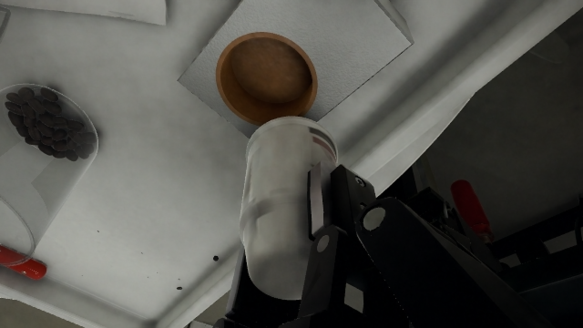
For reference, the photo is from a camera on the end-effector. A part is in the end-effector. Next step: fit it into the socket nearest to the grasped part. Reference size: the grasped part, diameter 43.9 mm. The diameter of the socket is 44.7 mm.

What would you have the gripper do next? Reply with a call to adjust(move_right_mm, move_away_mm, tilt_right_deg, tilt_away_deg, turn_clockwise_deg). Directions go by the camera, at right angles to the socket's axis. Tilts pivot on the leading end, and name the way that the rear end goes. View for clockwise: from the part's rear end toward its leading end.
adjust(-21.3, -22.8, -6, 5, 0)
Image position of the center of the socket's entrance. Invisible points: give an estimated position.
[266, 83]
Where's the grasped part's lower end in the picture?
[292, 155]
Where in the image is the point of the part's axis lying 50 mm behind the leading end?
[291, 231]
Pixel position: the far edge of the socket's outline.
[257, 121]
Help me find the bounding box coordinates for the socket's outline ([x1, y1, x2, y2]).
[220, 37, 312, 123]
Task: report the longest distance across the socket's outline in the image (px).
94 px
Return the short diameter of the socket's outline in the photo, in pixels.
83 px
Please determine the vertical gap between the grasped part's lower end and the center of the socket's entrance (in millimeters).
19 mm
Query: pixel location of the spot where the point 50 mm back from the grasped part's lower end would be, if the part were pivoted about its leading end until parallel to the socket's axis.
[276, 235]
